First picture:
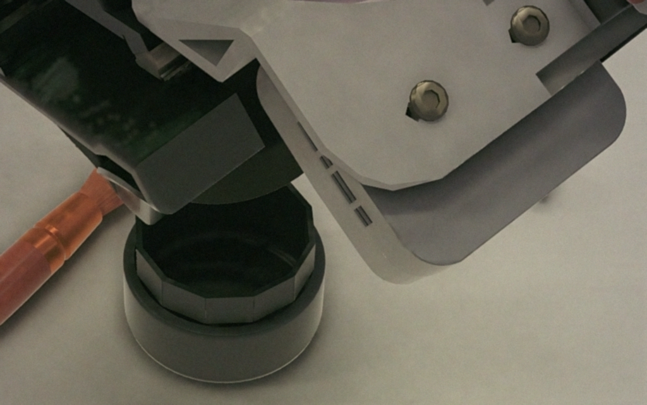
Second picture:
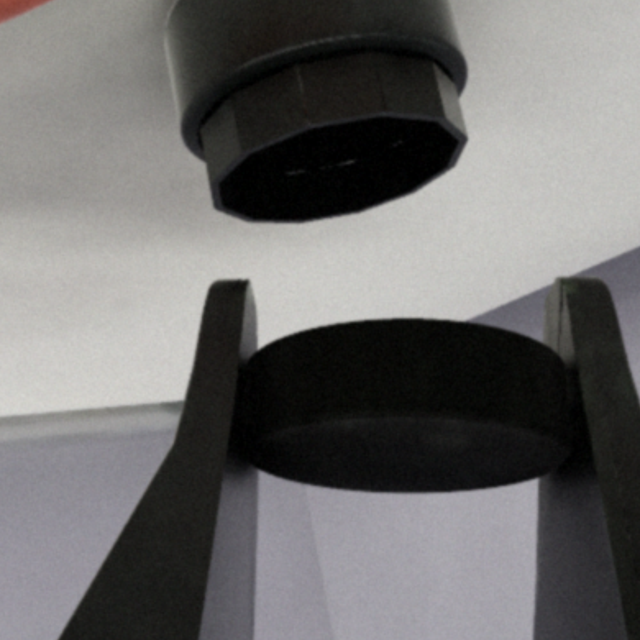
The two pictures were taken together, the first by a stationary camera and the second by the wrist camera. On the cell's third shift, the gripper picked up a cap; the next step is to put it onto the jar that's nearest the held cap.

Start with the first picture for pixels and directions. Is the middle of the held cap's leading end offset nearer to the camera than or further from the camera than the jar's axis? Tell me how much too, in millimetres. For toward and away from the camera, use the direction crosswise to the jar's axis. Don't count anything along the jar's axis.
further, 2 mm
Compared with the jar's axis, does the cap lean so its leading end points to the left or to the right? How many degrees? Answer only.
right, 15.6 deg
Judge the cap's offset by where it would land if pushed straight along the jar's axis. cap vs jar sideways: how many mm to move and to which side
2 mm, left
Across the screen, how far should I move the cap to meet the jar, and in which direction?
2 mm to the left
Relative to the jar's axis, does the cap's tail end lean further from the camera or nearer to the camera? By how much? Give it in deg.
further, 0.4 deg
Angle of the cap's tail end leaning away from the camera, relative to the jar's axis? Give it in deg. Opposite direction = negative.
0.4
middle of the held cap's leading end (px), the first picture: [238, 120]
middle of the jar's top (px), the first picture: [224, 227]
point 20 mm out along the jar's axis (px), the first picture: [225, 168]
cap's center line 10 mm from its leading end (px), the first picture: [226, 89]
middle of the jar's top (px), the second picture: [337, 174]
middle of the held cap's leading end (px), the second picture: [400, 376]
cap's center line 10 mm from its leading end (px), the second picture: [401, 440]
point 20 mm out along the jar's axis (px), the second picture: [362, 294]
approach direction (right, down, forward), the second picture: [-0.18, -0.96, 0.20]
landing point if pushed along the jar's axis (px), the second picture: [356, 170]
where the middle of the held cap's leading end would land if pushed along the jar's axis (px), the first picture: [235, 220]
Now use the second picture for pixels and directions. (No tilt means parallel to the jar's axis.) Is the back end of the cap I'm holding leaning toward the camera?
Yes.
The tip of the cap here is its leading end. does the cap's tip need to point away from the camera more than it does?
no
